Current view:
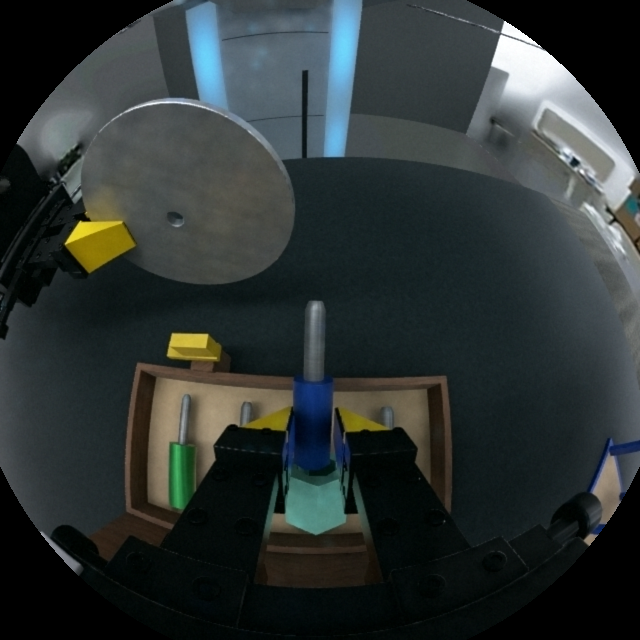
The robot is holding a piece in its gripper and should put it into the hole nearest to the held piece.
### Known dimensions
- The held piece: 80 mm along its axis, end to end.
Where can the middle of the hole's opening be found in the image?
(317, 465)
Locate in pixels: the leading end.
(311, 460)
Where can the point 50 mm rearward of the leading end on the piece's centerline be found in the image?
(313, 368)
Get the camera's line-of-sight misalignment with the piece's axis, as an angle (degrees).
55°
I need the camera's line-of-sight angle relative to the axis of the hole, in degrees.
56°
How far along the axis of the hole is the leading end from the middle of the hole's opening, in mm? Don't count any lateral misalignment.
3.0 mm
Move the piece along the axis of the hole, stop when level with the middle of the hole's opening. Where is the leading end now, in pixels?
(311, 464)
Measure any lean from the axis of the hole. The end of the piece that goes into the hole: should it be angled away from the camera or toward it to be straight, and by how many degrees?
Toward the camera, 3°
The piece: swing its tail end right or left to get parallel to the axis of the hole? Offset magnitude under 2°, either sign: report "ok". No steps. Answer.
ok
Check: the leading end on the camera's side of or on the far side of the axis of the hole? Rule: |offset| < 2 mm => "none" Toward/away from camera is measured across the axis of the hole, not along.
none
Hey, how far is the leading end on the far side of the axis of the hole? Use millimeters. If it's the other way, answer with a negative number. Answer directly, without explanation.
0.6
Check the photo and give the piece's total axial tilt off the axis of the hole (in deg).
3°
